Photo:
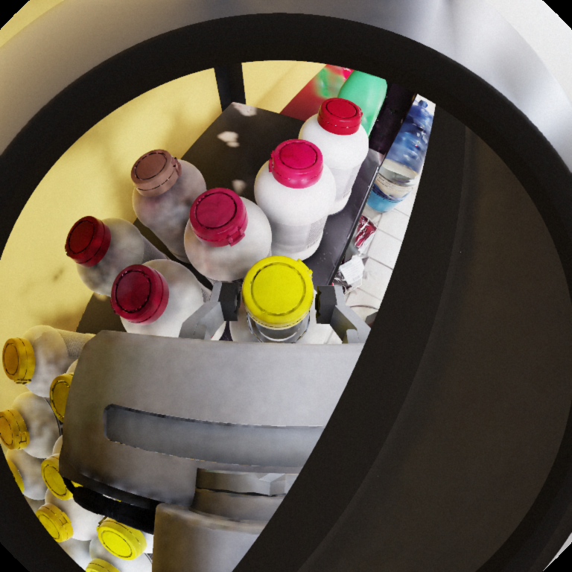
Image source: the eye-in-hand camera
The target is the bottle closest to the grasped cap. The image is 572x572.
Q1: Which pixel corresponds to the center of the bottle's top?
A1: (278, 314)
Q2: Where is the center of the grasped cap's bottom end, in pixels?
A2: (279, 293)
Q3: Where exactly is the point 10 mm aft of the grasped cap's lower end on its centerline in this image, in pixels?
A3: (279, 290)
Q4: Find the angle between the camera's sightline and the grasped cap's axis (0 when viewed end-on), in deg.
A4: 12°
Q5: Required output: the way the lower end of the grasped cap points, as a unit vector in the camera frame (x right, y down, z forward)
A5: [-0.03, 0.24, 0.97]
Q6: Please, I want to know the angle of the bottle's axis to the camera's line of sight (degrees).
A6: 8°
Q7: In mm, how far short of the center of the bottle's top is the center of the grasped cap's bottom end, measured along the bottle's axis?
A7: Can't tell exactly from nearly end-on: roughly 0 to 14 mm. A side view would settle it.
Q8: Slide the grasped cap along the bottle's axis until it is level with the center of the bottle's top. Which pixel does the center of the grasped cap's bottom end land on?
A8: (279, 294)
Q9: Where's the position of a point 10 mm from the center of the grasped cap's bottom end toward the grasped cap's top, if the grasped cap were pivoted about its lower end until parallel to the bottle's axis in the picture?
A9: (279, 290)
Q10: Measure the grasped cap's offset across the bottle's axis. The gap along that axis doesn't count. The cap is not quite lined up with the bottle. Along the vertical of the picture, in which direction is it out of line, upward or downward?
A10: Upward
